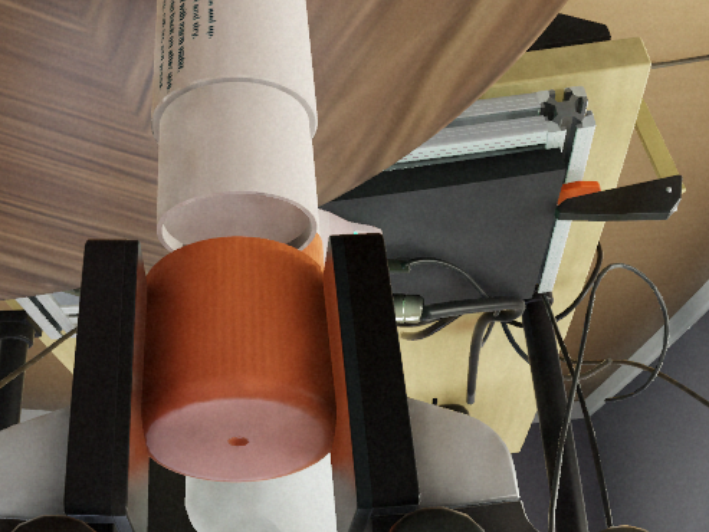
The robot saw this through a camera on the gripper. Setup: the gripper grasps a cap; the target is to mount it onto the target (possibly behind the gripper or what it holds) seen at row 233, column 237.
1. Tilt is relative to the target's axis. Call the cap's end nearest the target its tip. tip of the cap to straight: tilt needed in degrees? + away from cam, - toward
-13.8°

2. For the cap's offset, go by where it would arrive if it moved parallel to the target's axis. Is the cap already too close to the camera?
No

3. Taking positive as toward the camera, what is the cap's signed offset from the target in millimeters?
-3 mm
